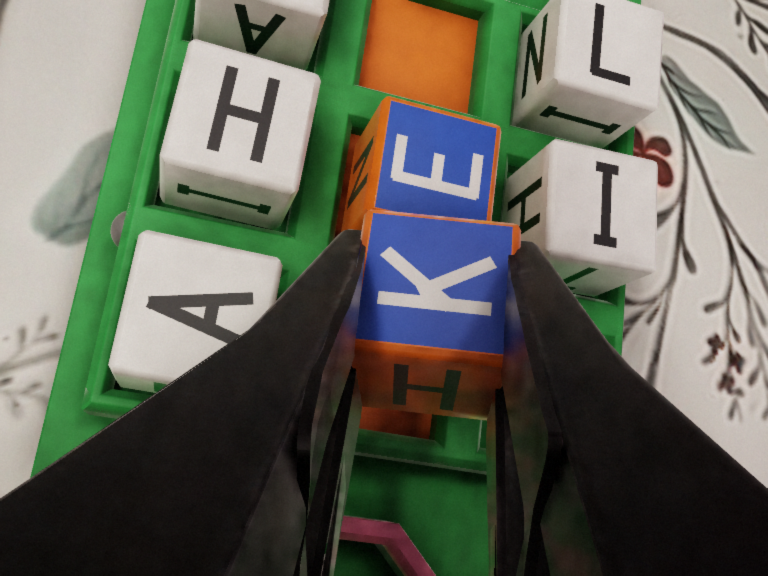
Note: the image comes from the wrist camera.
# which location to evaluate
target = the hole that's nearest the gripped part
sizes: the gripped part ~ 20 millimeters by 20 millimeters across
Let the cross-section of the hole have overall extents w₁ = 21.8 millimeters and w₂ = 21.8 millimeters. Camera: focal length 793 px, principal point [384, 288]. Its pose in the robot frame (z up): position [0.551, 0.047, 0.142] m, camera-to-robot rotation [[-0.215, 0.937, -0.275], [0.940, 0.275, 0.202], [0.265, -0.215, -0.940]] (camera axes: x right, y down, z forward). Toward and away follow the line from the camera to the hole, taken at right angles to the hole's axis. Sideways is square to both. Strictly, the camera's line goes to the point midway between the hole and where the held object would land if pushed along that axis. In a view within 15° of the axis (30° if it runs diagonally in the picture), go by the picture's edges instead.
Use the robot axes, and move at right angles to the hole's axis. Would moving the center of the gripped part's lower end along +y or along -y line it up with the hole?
-y
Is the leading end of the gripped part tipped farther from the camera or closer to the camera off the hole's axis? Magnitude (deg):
Farther, 6.6°
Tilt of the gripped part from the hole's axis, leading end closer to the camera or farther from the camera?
Farther
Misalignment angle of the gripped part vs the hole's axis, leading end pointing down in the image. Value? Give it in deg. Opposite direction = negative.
+20.9
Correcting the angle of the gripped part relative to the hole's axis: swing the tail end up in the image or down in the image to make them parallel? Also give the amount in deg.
Down, 20.9°
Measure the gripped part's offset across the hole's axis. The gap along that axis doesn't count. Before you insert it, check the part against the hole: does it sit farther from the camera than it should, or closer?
Farther
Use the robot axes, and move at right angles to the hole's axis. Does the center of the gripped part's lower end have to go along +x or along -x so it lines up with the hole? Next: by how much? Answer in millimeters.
+x, 0.3 mm
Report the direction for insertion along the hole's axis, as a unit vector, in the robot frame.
[0.00, 0.00, -1.00]
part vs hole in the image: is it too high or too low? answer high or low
low
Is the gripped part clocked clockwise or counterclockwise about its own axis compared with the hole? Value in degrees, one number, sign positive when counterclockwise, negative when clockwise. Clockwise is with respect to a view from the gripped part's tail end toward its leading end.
-1.0
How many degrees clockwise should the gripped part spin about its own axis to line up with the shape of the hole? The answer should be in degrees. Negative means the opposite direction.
-1.0
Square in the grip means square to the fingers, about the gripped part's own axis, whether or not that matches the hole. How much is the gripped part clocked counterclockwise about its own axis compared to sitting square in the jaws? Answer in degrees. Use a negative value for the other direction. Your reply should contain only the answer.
-1.1
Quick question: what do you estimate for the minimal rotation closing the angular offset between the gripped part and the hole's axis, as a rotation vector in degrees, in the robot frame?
[-18, 12, 0]
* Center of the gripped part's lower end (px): [428, 349]
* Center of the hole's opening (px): [383, 362]
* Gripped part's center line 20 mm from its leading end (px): [436, 280]
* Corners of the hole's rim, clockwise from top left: [324, 279], [459, 306], [443, 446], [301, 424]
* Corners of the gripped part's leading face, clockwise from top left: [367, 281], [501, 295], [494, 423], [348, 407]
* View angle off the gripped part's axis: 24.6°
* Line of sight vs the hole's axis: 17.0°
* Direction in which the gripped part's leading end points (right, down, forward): [0.00, 0.48, 0.88]
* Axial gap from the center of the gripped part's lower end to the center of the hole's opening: 16.6 mm
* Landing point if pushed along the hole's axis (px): [395, 363]
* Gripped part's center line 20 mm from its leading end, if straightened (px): [481, 325]
